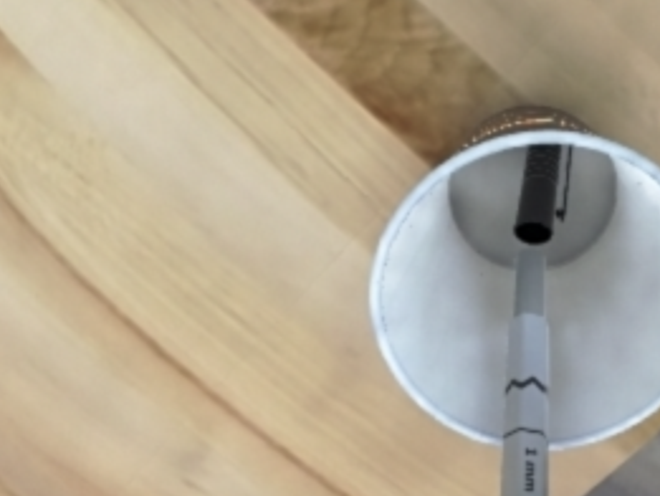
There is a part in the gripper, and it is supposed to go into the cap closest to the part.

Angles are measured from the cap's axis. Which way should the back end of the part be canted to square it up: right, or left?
It should be canted left.
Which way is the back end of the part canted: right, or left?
It's canted right.
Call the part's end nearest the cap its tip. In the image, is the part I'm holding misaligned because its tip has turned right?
No
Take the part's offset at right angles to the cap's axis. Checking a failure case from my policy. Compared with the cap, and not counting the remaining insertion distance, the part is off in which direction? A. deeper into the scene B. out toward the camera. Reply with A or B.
B
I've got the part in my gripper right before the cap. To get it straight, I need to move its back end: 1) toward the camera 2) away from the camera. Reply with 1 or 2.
2
